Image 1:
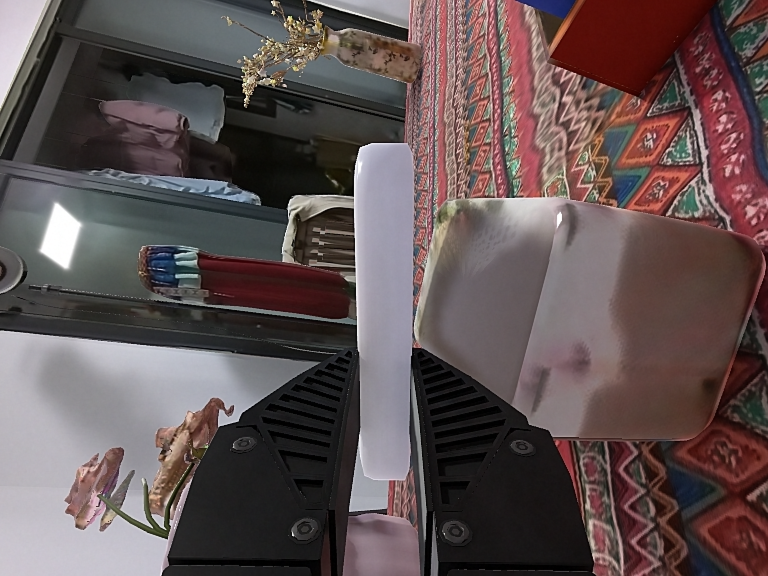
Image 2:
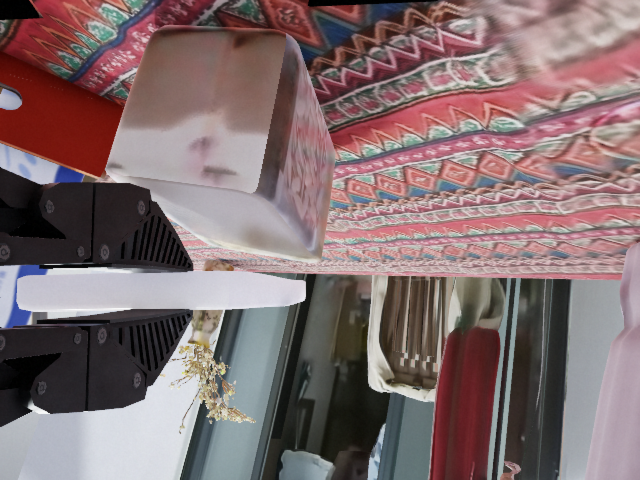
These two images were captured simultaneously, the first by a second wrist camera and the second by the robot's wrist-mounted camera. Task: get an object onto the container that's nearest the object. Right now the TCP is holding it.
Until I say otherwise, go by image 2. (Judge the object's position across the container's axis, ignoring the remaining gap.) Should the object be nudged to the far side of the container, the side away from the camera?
Yes
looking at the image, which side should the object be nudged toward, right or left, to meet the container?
right
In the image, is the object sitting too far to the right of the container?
No
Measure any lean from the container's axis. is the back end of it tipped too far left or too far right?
right
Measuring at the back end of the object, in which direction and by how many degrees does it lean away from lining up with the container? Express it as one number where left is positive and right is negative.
-15°
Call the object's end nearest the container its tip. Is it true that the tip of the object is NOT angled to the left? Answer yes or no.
no
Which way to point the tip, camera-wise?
Away from the camera.
